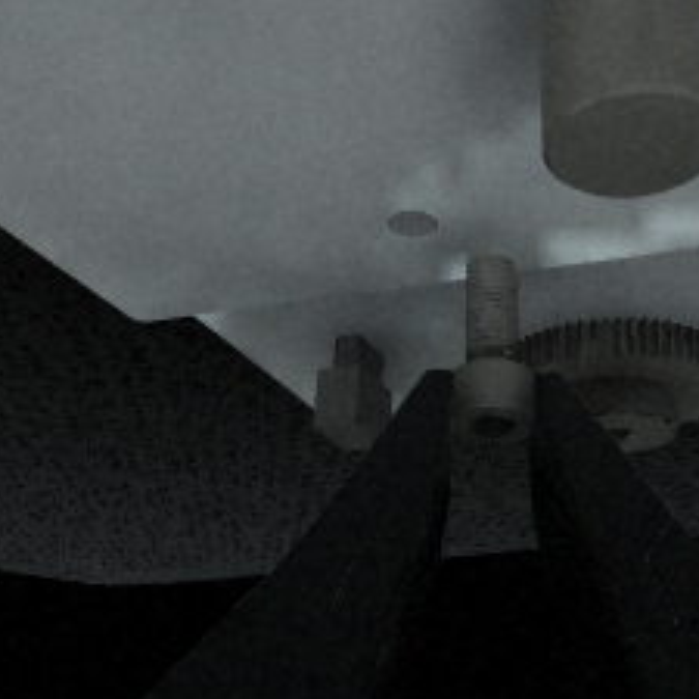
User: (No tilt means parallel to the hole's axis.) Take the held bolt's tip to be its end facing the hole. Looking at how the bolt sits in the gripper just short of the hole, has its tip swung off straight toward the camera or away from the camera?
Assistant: Its tip has swung 7° away from the camera.
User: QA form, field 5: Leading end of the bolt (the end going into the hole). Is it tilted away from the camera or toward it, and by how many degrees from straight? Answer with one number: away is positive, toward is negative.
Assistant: 7°
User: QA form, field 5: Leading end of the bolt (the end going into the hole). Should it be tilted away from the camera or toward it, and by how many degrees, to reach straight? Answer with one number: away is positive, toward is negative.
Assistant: -7°
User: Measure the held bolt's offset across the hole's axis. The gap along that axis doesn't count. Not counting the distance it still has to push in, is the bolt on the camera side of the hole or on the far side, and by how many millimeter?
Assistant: On the camera side, 10 mm.
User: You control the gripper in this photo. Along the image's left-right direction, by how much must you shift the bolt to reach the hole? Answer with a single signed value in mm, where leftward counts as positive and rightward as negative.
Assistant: +14 mm
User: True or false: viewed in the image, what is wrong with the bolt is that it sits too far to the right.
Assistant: True
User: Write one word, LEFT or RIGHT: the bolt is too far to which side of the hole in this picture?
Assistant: RIGHT
